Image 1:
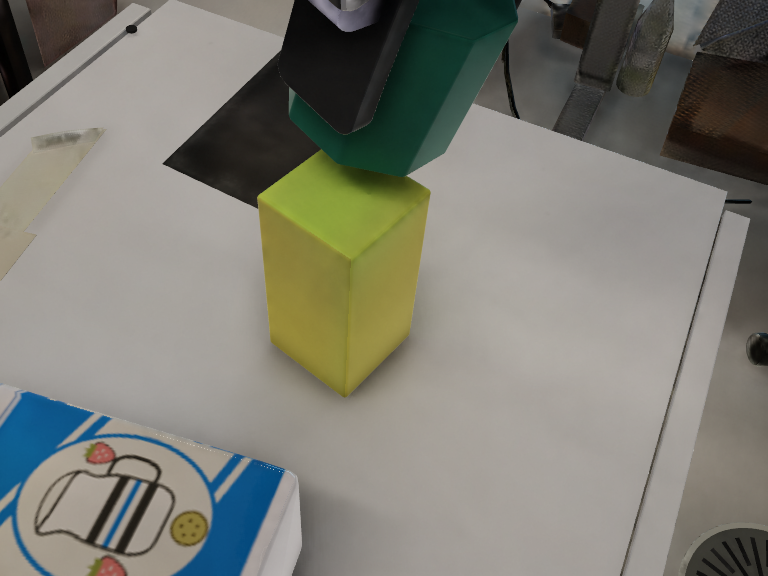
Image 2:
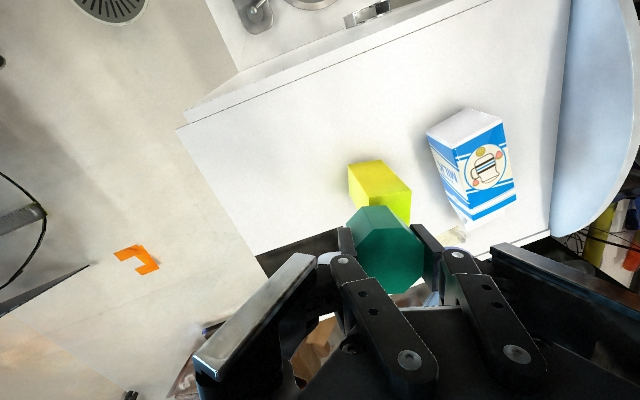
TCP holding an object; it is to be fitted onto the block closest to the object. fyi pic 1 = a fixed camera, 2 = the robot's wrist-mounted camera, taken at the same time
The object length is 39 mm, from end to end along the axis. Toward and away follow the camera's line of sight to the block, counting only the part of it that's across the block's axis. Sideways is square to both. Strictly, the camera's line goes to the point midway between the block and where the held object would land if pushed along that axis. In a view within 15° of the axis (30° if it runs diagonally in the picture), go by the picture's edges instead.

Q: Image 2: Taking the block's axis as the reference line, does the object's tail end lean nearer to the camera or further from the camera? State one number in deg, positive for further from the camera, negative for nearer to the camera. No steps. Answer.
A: -15.3
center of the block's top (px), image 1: (345,192)
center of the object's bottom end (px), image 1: (367,113)
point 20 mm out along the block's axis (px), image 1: (347,125)
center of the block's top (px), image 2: (390,212)
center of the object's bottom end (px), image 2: (374,233)
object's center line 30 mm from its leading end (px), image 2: (385,254)
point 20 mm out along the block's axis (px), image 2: (402,229)
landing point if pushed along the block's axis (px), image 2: (369,223)
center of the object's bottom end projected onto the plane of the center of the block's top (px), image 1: (365,148)
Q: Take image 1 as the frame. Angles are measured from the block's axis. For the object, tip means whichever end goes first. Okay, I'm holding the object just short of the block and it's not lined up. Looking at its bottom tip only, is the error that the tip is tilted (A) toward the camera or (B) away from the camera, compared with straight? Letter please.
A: B
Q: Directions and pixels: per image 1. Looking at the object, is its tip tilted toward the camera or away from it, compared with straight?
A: away
